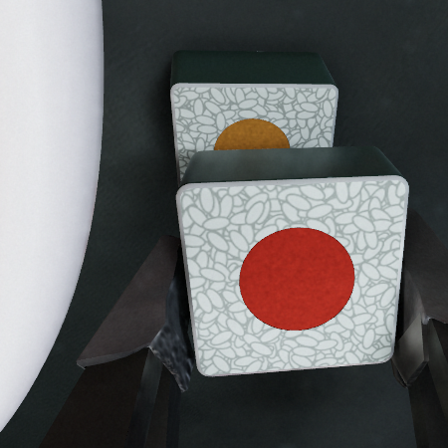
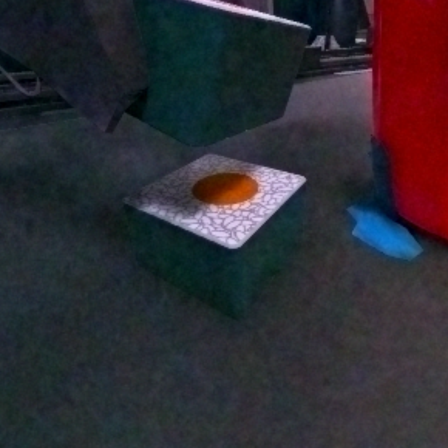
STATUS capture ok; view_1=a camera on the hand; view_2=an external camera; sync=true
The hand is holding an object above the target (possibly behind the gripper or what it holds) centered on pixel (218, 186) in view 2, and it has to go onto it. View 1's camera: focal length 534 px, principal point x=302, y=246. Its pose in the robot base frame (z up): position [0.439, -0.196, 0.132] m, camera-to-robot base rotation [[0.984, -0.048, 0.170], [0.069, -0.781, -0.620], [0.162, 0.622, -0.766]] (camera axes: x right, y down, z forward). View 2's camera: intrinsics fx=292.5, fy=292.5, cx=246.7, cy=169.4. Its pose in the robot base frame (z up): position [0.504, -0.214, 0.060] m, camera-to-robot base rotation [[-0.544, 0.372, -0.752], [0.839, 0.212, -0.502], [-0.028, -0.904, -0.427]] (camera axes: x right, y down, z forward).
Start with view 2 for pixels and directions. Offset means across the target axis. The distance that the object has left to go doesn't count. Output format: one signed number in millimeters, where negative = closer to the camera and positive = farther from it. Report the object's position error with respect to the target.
-0.8

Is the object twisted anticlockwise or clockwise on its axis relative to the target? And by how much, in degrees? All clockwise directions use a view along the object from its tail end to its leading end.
3° anticlockwise

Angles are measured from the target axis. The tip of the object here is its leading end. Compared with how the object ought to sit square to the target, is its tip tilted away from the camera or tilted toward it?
Away from the camera

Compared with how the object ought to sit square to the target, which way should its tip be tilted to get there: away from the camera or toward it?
Toward it

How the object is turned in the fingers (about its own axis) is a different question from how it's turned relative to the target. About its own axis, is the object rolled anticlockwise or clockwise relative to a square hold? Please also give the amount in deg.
1° clockwise

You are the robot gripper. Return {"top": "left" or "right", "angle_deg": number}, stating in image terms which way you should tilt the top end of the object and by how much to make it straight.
{"top": "left", "angle_deg": 15}

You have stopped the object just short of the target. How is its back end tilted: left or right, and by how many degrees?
Right, 15°
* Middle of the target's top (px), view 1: x=255, y=161
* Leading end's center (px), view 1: x=289, y=235
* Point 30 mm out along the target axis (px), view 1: x=270, y=239
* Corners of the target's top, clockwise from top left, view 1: x=167, y=83, x=341, y=84, x=325, y=222, x=180, y=228
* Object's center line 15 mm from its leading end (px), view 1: x=293, y=267
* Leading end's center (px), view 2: x=185, y=100
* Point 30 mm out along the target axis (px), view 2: x=209, y=70
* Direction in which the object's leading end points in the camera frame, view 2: [-0.25, 0.85, 0.46]
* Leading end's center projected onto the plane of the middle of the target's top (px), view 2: x=195, y=190
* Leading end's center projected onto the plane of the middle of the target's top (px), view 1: x=275, y=175
